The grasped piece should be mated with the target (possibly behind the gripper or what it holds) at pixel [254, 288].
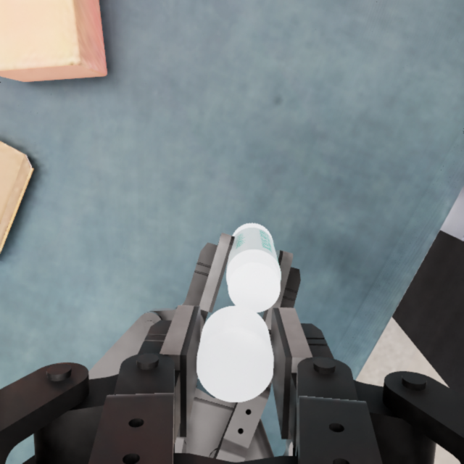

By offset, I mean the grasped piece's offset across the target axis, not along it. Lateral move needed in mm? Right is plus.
6.9 mm

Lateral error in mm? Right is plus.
-6.9 mm

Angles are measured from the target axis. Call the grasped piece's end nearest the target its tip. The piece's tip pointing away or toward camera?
away

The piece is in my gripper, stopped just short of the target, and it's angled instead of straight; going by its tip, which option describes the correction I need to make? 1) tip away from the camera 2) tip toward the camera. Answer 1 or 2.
2

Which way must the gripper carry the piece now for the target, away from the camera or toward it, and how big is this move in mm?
Toward the camera, 11.0 mm.

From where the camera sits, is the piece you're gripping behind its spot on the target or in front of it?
Behind
